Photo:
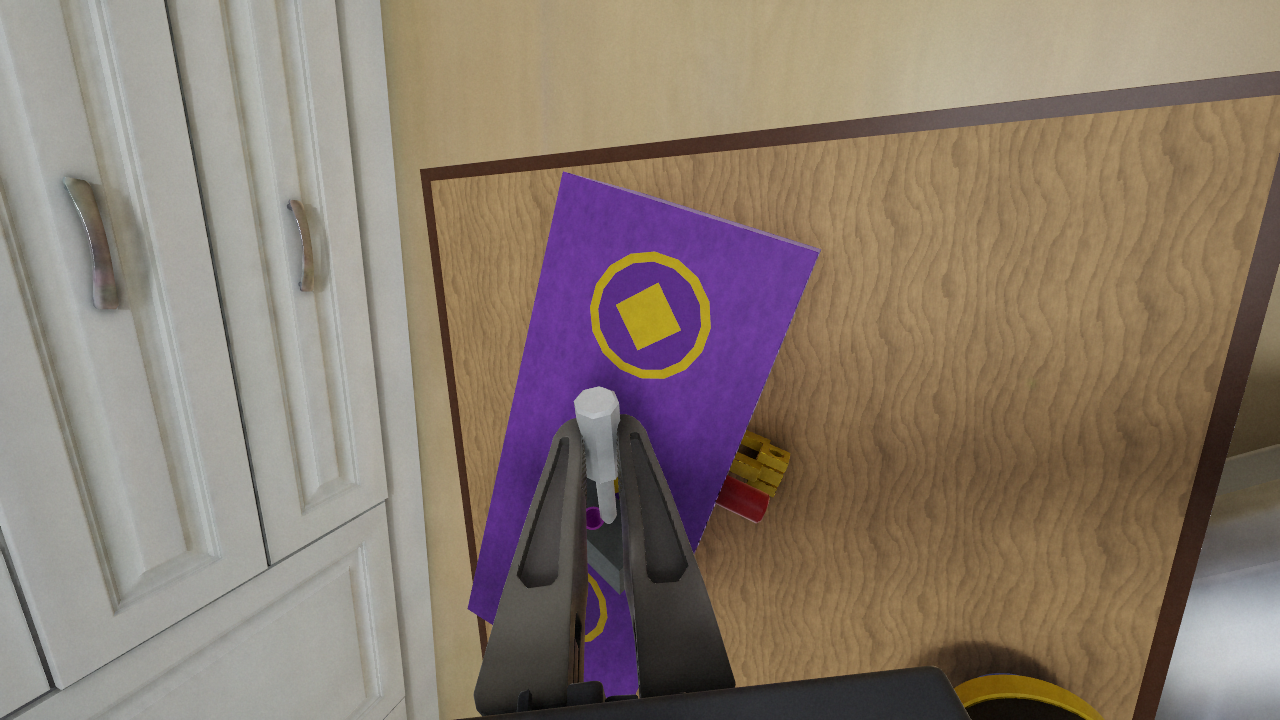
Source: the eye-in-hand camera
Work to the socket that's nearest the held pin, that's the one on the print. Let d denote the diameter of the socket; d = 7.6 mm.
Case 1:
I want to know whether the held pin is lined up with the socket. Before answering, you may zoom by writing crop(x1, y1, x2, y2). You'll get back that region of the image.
crop(550, 440, 660, 550)
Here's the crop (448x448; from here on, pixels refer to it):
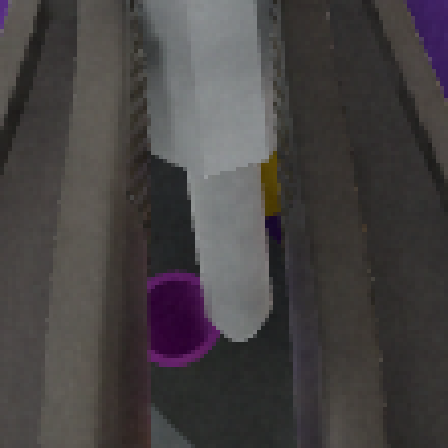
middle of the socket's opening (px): (174, 318)
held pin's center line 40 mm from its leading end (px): (210, 46)
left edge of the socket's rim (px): (135, 323)
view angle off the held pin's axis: 31°
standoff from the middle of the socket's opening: 13.0 mm
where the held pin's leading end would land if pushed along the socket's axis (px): (243, 375)
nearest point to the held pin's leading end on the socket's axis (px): (167, 268)

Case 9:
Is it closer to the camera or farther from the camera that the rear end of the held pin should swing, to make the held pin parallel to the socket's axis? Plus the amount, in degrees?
closer, 12°

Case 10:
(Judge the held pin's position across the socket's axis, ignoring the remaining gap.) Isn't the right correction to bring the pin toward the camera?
No

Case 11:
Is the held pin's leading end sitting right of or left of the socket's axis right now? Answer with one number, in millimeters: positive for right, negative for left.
6.0

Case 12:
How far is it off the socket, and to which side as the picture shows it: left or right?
6.0 mm to the right
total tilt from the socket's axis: 12°
